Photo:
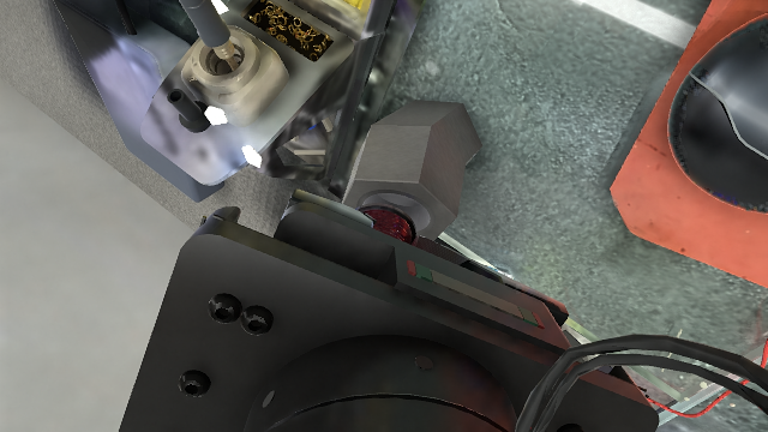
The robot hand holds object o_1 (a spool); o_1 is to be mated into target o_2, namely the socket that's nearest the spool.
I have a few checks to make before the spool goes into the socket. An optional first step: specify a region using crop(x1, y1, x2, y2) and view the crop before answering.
crop(280, 130, 440, 290)
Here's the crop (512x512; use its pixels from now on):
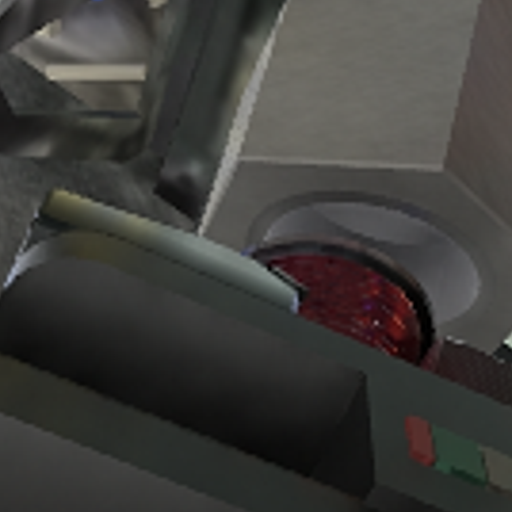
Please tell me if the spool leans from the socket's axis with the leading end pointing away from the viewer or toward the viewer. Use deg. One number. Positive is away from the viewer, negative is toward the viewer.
13
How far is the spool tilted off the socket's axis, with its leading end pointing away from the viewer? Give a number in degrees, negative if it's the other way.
13
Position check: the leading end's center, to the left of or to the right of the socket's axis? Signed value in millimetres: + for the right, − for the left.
-4.6
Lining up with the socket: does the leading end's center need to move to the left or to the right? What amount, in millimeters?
4.6 mm right
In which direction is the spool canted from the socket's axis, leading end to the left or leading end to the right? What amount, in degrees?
1 deg left
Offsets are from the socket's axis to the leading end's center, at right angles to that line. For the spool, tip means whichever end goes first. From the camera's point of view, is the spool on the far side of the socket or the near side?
The near side
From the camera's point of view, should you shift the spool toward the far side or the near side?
The far side
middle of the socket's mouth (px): (370, 268)
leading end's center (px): (324, 317)
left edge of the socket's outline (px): (263, 241)
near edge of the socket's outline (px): (386, 208)
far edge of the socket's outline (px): (355, 322)
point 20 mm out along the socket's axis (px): (340, 388)
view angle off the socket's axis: 58 deg
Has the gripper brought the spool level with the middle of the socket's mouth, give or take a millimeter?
no
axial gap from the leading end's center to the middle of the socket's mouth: 13.4 mm
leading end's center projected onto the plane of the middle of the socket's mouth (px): (345, 237)
